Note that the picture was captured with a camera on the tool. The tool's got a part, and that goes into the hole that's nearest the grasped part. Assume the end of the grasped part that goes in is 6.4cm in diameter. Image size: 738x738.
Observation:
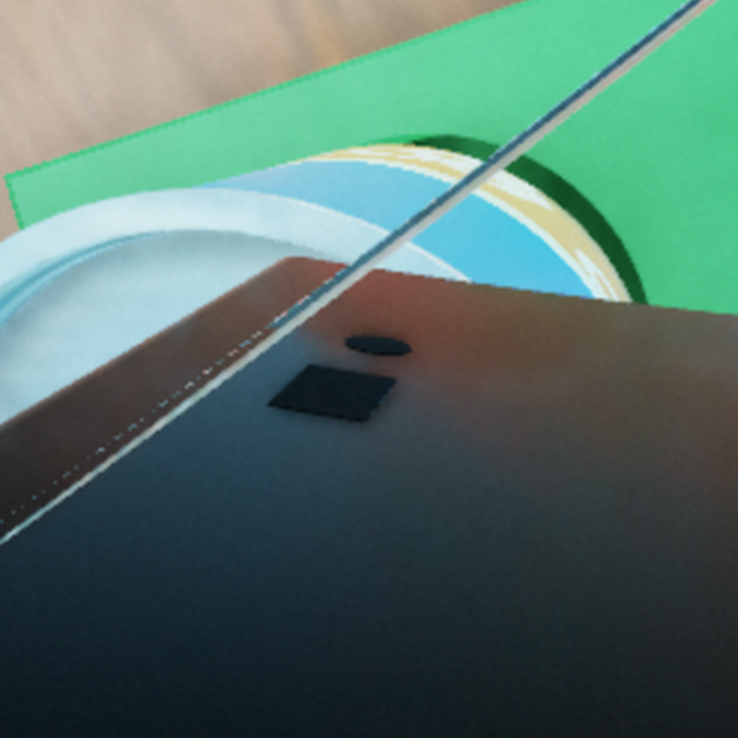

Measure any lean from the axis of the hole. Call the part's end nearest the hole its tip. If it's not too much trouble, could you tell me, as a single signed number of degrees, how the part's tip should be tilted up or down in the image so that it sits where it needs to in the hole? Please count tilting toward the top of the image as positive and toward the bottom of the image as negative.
-2.9°
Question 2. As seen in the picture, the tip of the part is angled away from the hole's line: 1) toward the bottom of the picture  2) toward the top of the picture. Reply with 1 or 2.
2
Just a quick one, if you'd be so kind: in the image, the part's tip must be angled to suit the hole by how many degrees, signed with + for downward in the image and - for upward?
+2.9°
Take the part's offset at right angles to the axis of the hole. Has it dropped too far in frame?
Yes
